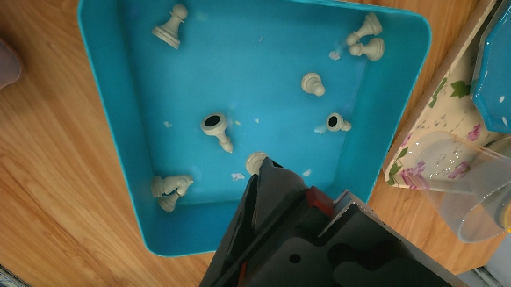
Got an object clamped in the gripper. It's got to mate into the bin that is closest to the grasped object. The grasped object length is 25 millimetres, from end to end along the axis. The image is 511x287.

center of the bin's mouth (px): (273, 157)
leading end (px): (257, 162)
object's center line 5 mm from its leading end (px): (260, 166)
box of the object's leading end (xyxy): [245, 150, 268, 173]
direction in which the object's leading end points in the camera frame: [-0.46, -0.46, 0.76]
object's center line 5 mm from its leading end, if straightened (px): (258, 166)
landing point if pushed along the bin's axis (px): (256, 158)

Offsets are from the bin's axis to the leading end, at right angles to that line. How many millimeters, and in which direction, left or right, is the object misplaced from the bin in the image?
11 mm, left

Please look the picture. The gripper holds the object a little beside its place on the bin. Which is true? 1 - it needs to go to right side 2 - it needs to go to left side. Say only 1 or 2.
1

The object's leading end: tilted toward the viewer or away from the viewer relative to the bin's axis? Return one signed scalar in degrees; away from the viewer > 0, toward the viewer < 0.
0

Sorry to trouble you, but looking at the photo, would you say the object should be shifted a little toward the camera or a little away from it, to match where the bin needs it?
away
